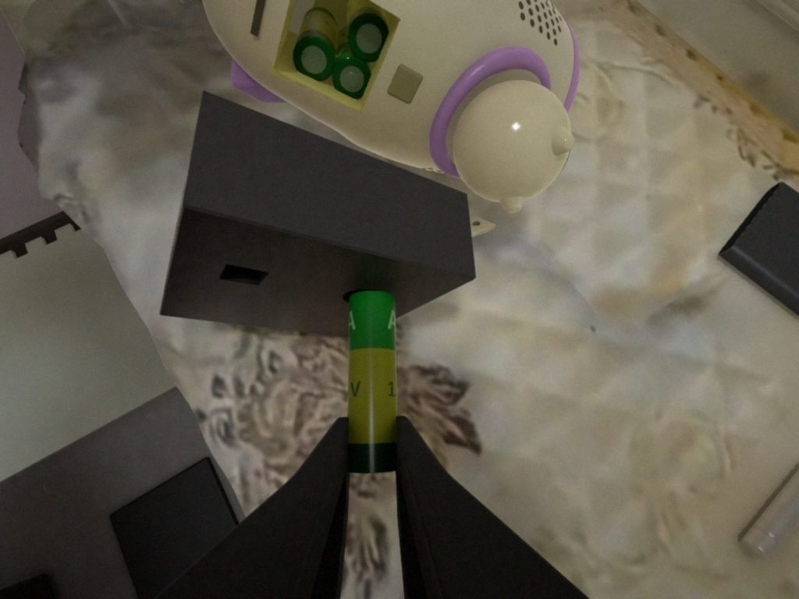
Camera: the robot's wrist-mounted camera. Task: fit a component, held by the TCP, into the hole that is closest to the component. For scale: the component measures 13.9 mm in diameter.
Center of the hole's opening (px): (366, 297)
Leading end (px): (372, 293)
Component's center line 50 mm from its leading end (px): (372, 469)
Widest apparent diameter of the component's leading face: 45 px
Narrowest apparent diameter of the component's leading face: 15 px
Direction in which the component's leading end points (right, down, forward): [-0.02, -0.95, 0.31]
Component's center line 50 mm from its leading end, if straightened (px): (373, 469)
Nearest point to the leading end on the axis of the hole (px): (366, 302)
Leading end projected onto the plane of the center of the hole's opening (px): (372, 288)

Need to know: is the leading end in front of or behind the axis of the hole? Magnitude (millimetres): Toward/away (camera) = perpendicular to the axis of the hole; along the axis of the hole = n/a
In front, 8 mm

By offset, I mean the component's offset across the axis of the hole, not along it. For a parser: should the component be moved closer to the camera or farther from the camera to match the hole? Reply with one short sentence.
It should be moved farther from the camera.

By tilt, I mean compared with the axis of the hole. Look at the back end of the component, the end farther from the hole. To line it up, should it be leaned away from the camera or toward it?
Toward it

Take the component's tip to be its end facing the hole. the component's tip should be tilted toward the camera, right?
no

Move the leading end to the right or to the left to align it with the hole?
Left
